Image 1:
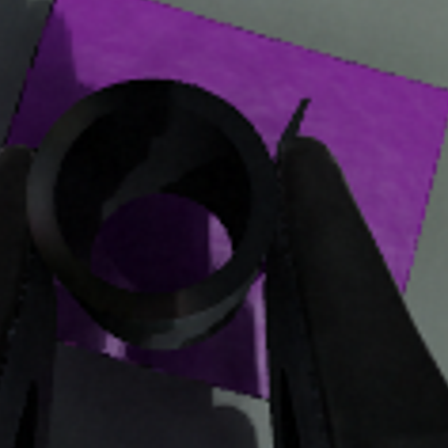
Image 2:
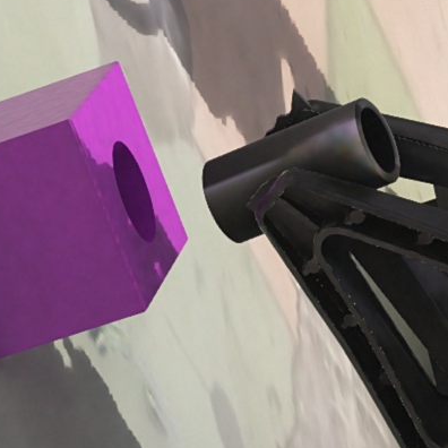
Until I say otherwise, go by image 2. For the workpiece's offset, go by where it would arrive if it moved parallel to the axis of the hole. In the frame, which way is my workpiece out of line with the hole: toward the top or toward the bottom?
bottom
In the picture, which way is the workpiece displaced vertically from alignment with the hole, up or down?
Down
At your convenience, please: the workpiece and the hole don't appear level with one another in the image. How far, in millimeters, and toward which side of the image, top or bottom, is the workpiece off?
Toward the bottom, 7.8 mm
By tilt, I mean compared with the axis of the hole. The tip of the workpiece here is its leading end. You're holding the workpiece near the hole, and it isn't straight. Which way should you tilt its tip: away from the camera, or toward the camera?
toward
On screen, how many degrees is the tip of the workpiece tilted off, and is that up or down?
3.5°, down
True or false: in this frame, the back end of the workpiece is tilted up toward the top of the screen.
True
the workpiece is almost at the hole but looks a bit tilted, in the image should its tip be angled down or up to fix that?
its tip should be angled up.
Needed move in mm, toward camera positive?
-1.7 mm
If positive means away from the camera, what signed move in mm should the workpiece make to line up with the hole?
+1.7 mm
